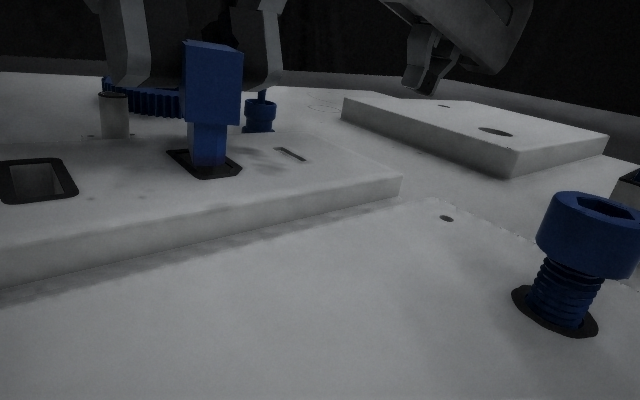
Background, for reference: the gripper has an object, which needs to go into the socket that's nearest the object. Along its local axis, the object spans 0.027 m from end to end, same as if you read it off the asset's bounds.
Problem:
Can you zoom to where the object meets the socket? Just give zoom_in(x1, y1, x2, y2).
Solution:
zoom_in(80, 20, 280, 220)
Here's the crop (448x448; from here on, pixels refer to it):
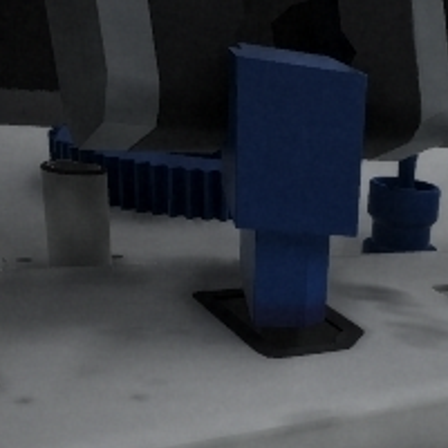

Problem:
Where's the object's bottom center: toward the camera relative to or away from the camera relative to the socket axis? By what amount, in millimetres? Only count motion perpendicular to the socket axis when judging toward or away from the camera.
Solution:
toward, 0.5 mm

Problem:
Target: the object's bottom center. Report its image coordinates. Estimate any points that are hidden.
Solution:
(281, 300)

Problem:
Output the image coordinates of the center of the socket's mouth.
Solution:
(282, 317)

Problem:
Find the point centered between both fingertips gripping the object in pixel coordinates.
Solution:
(278, 156)

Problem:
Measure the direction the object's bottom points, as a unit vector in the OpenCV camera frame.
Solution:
[-0.16, 0.90, 0.40]

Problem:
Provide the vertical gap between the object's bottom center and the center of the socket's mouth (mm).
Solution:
2.2 mm

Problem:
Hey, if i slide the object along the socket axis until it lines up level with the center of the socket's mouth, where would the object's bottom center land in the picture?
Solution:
(281, 318)

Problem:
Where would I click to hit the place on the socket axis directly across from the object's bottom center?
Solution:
(283, 299)
